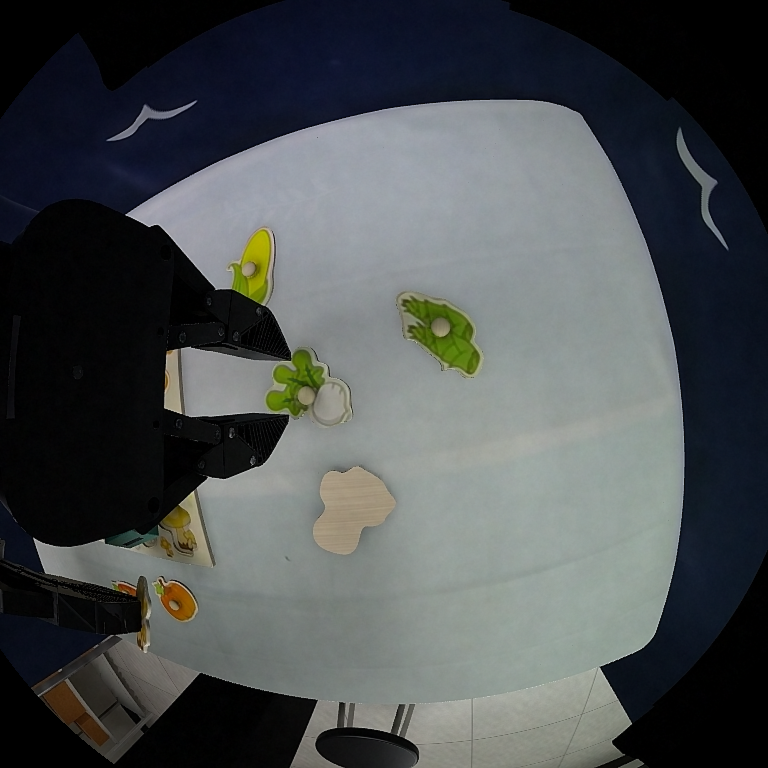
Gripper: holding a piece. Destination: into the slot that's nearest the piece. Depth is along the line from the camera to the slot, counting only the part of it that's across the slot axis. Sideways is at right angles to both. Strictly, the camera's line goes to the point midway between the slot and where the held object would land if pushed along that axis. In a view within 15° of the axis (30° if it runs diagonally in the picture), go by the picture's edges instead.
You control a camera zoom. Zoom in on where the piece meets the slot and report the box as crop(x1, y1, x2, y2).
crop(50, 490, 240, 680)
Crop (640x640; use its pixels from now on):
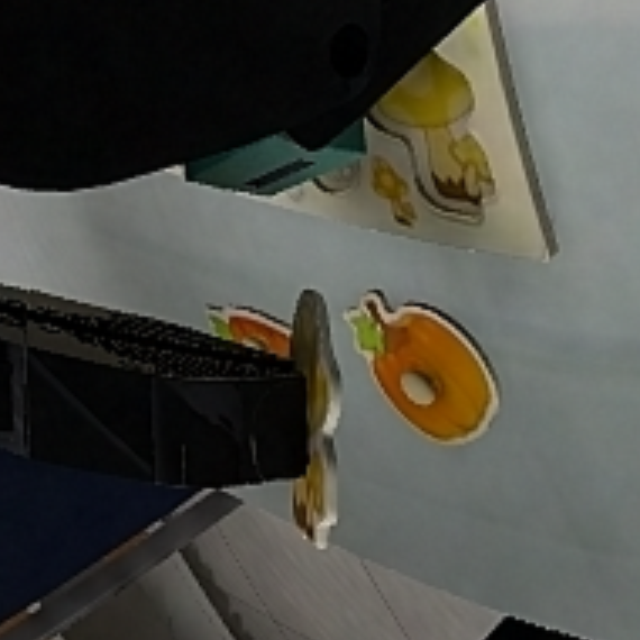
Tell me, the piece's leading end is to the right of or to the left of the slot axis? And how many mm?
Right, 4.4 mm
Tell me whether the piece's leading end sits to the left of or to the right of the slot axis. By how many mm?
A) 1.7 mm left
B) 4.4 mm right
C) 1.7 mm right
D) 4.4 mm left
B
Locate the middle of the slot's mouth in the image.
(278, 174)
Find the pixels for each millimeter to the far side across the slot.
1.0
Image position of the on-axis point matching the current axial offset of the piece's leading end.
(290, 284)
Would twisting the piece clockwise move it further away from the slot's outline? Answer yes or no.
No
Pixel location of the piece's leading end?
(307, 291)
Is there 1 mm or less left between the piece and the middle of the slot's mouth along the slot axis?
No
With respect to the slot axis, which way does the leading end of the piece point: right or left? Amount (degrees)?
Right, 8.0 deg
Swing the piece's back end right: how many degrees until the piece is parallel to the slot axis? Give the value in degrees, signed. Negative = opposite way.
8.0
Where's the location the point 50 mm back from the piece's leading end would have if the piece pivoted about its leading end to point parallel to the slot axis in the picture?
(343, 483)
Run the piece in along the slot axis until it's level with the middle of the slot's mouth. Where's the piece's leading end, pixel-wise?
(295, 186)
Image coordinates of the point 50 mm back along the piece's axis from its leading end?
(315, 477)
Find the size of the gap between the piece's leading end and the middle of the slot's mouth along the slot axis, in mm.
28.4 mm
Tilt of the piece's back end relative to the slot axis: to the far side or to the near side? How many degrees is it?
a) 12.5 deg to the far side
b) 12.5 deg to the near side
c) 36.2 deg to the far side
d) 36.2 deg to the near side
b
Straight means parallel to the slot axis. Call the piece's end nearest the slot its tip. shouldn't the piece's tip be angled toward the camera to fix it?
yes
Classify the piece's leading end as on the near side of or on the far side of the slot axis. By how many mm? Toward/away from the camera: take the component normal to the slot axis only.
Can't tell exactly from this view: probably between 2.0 mm to the far side and 17.0 mm to the far side. I'd look again from closer, or from another side.
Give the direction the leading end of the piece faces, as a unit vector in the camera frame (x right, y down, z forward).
[-0.37, -0.58, 0.73]
